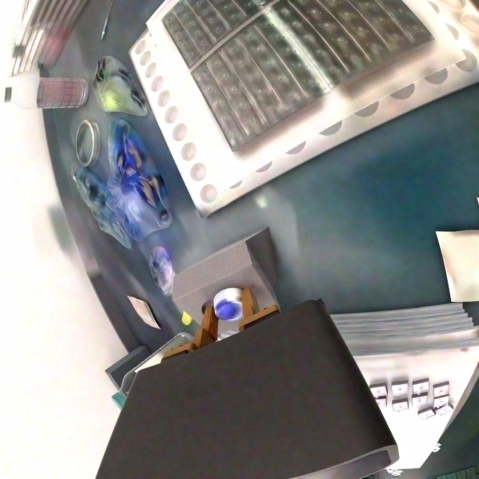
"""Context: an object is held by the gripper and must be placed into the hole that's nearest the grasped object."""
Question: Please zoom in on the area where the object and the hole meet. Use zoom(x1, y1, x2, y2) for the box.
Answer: zoom(170, 240, 280, 350)
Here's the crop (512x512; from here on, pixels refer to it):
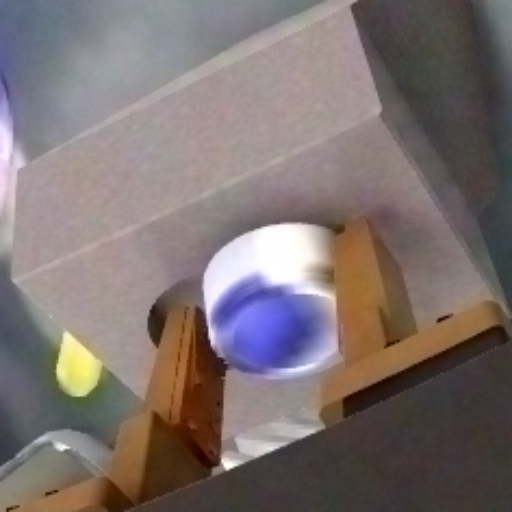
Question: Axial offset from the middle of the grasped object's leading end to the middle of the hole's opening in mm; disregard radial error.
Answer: 2.7 mm
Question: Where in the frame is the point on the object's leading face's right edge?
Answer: (361, 265)
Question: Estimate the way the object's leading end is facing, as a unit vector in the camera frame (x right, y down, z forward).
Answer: [-0.17, -0.56, 0.81]
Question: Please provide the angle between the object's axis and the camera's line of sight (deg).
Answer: 49°
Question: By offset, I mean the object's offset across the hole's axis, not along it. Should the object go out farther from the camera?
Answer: Yes
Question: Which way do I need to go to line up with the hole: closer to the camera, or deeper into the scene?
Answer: Deeper into the scene.
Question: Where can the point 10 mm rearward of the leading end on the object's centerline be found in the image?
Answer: (290, 318)
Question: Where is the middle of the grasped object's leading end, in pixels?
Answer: (282, 278)
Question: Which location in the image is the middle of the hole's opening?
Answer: (227, 321)
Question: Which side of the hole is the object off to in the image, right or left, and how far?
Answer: Right, 12.2 mm
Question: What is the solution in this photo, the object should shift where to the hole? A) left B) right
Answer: A
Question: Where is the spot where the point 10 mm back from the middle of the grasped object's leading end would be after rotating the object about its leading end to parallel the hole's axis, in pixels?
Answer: (290, 318)
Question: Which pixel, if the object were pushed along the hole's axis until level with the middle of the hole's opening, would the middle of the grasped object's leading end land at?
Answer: (280, 268)
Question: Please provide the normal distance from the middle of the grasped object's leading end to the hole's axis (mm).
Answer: 18.5 mm
